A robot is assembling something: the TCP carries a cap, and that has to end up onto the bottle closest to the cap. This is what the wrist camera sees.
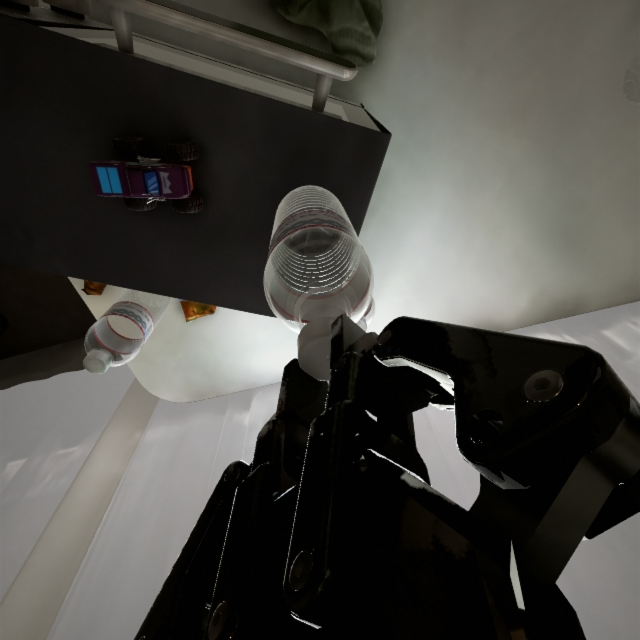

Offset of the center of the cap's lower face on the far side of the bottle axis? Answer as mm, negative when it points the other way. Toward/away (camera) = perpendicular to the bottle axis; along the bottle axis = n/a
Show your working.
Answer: Leading end at (326, 342), bottle at (323, 313)
Gap along the axis ≈ 14.9 mm
Pushed straight on, it lands at (324, 325)
Its miss has a component of 12.2 px away from the camera
Scale that way ≈ 1.71 px/mm
Offset = 12.2 / 1.71 = 7.1 mm
So: 7.1

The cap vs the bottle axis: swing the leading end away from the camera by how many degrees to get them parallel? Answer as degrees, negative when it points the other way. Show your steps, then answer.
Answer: If it were straight, the cap would be seen about 34° from end-on
It's seen about 34° from end-on
Its rear end leans 34 - 34 = 0°
So: 0

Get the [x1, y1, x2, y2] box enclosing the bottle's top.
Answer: [294, 287, 351, 337]

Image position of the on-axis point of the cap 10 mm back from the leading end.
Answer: (327, 354)

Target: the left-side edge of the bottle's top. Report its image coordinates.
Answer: (294, 317)

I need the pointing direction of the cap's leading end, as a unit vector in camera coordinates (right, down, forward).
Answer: [-0.05, -0.50, 0.87]
